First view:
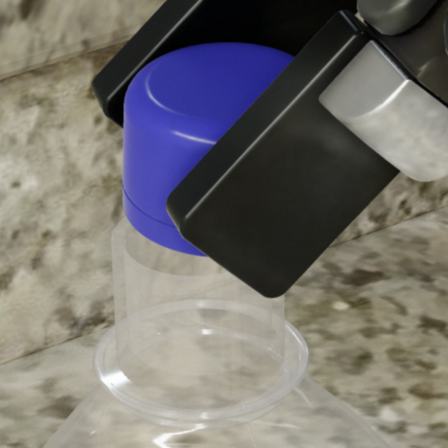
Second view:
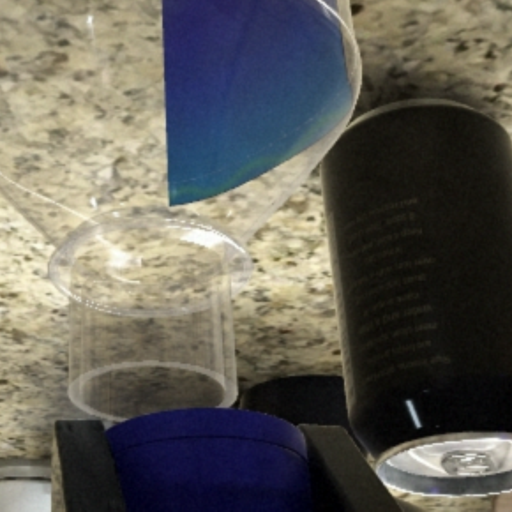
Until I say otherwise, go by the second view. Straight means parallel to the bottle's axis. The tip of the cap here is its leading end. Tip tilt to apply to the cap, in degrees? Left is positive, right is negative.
-1.9°
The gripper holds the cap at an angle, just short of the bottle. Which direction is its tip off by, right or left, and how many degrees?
Left, 1.9 degrees
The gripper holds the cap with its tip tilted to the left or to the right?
The tip is tilted to the left.
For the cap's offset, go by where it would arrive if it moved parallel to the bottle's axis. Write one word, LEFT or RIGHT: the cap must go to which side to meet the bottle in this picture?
LEFT
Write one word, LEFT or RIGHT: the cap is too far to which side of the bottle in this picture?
RIGHT
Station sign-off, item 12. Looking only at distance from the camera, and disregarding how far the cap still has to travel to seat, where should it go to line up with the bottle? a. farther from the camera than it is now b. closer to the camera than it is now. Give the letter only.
a
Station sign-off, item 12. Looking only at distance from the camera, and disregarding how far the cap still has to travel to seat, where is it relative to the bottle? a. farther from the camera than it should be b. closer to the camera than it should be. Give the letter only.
b
